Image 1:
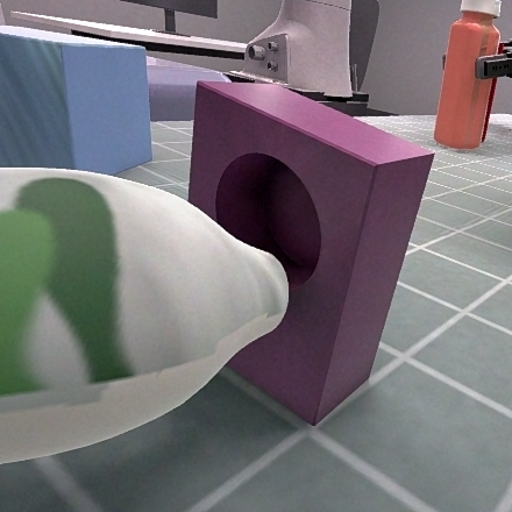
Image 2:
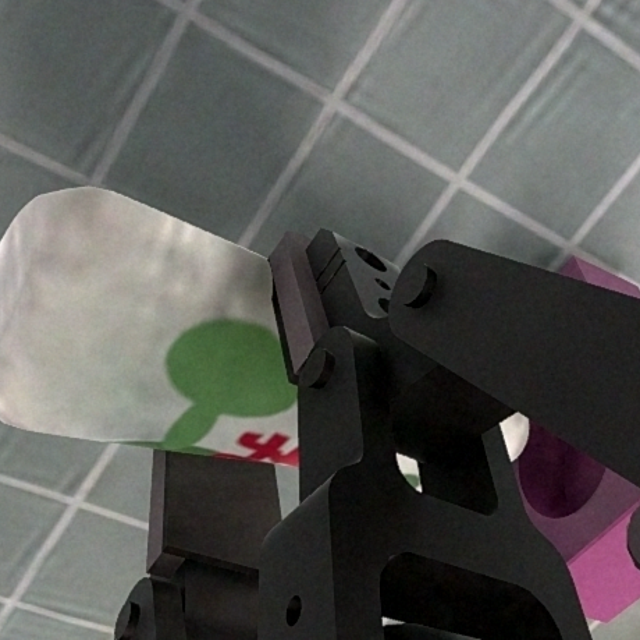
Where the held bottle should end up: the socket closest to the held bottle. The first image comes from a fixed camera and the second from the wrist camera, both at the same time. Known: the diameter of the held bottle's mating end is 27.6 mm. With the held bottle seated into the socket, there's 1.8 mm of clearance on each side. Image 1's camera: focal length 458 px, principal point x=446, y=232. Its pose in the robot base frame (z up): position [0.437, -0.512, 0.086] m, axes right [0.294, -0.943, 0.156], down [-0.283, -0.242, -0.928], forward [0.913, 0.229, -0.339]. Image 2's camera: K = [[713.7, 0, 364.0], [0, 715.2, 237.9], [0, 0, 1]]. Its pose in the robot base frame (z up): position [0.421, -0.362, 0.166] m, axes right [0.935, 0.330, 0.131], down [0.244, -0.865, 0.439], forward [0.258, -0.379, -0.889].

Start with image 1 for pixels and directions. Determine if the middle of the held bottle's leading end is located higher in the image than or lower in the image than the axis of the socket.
Lower

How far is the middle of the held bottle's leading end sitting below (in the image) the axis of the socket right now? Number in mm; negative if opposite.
13.3

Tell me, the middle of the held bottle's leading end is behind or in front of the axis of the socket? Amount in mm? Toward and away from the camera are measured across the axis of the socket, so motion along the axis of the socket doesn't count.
0.6 mm in front

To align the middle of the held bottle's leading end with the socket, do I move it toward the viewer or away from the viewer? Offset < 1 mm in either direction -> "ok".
ok

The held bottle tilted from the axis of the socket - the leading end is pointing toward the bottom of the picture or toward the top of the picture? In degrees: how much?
16.9° down

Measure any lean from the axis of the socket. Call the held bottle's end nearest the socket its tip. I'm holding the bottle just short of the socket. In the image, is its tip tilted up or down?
Down
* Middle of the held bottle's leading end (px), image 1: x=262, y=292
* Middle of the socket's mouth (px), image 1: x=265, y=224
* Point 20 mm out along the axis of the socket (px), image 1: x=179, y=249
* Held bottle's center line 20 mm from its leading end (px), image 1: x=164, y=299
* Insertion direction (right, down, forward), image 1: [0.44, -0.24, 0.87]
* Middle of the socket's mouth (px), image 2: x=561, y=447
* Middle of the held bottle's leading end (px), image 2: x=502, y=429
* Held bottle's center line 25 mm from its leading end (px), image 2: x=431, y=409
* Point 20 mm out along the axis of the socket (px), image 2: x=490, y=421
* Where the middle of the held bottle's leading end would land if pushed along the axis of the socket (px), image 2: x=527, y=438
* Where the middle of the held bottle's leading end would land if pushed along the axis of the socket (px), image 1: x=289, y=280

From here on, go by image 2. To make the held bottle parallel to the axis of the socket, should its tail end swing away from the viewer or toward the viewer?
Away

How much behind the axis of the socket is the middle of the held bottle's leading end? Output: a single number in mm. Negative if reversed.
13.3

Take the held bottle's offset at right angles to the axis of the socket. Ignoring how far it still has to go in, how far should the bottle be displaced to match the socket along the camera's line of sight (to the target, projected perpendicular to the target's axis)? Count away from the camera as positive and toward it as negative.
-13.3 mm
